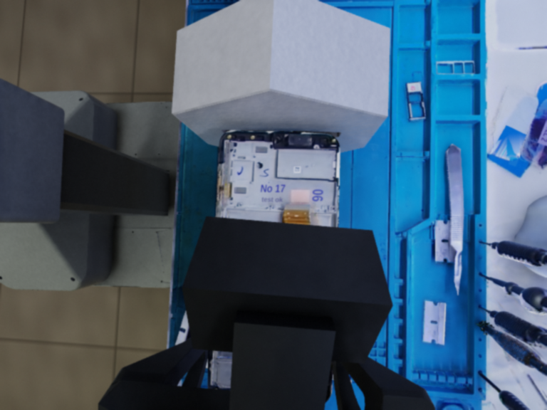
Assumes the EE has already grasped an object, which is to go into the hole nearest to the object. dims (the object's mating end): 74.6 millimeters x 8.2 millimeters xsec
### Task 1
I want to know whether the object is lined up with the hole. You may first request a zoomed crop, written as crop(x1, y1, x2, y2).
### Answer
crop(140, 50, 370, 280)
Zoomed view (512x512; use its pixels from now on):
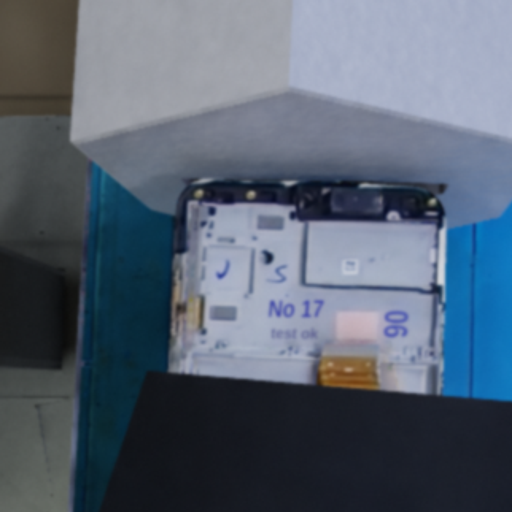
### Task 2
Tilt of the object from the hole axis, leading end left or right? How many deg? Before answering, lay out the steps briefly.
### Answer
Leading end at (311, 182)
50 mm back along its center line: (303, 361)
If it were straight, that would be at (303, 361)
The difference has a component of 0.3 px right
At about 3.64 px/mm, that's 0.3 / 3.64 = 0.1 mm
Its rear end leans asin(0.1 / 50) = 0° that way
So: 0°
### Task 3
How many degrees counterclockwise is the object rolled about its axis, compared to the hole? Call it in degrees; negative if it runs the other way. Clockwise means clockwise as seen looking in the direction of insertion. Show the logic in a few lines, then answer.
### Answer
Across its leading end, its midline runs from (198, 178) to (425, 187)
Matched to the hole, that would run from (200, 180) to (427, 184)
So it's rolled about 5° clockwise
So: -5
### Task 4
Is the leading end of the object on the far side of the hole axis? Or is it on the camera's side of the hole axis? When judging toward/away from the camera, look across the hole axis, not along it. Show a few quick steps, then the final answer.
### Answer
Leading end at (311, 182), hole at (313, 186)
Gap along the axis ≈ 3.9 mm
Pushed straight in, it lands at (312, 169)
Its miss has a component of 16.8 px towards the camera
Scale that way ≈ 1.0 px/mm
Offset = 16.8 / 1.0 = 16.8 mm
So: camera's side
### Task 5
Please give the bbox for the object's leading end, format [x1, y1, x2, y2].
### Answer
[199, 175, 427, 190]
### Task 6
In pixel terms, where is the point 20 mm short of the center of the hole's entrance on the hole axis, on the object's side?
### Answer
(310, 251)
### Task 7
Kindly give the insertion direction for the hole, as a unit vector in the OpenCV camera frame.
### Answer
[0.05, -1.00, 0.06]
